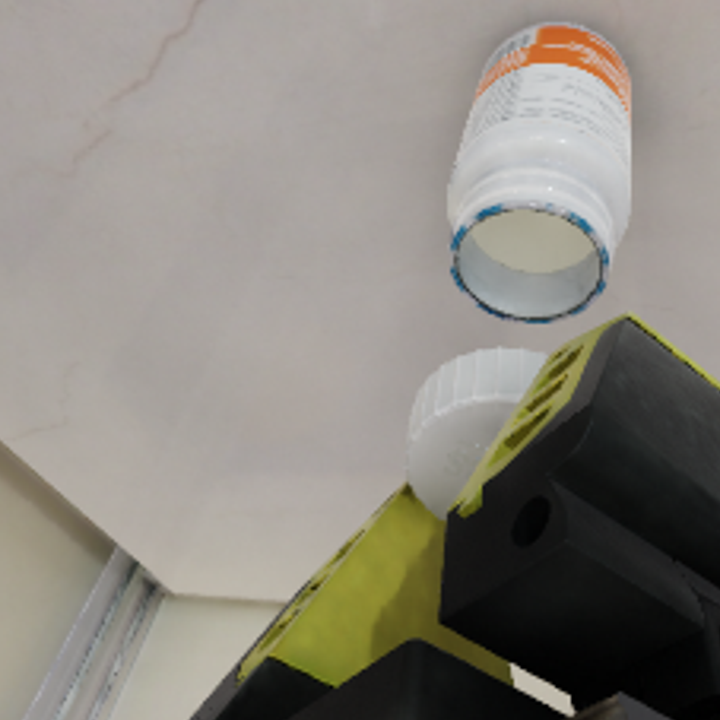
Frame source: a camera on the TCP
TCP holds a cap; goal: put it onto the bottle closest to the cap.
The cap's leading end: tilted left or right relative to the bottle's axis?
Left
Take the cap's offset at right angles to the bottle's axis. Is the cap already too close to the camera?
No
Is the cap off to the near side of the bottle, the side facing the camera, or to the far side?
far
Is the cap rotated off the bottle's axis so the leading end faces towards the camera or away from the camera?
Away
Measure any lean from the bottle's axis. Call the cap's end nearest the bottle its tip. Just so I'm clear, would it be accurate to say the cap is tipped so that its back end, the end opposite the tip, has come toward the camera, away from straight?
Yes
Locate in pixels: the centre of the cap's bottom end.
[507, 423]
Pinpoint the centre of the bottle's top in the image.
[527, 268]
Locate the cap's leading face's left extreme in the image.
[411, 412]
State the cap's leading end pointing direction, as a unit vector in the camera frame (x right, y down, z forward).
[0.10, -0.59, 0.80]
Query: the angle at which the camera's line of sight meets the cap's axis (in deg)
43 degrees
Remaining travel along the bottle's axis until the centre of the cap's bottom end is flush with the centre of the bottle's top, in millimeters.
27 mm
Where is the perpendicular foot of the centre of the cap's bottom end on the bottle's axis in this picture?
[513, 359]
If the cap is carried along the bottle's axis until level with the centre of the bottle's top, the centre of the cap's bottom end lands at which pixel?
[521, 334]
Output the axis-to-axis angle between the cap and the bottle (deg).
12 degrees
